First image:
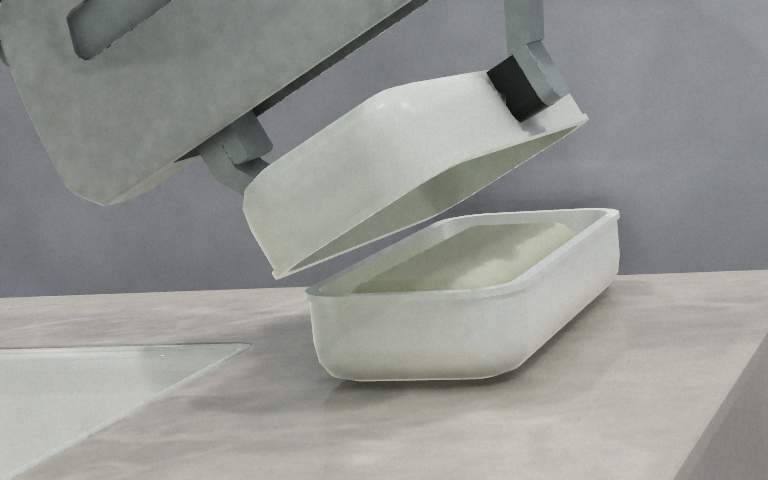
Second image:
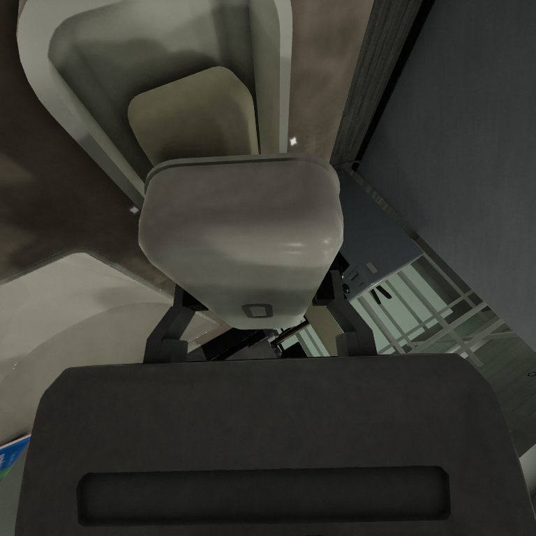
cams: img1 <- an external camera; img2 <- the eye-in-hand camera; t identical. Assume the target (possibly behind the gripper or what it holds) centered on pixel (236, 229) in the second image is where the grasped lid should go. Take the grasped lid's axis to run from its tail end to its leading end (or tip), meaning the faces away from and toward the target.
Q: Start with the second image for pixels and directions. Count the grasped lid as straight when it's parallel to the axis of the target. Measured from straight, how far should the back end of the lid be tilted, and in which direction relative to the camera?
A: 5.6°, away from the camera
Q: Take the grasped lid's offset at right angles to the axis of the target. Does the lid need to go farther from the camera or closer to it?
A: Closer to the camera, by 17 mm.
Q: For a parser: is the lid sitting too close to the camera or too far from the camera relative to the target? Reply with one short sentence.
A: It is too far from the camera.
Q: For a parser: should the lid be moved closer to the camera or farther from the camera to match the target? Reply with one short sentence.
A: It should be moved closer to the camera.
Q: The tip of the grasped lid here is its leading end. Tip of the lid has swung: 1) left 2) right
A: 2
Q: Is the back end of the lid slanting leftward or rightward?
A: It slants leftward.
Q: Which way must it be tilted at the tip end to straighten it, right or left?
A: left
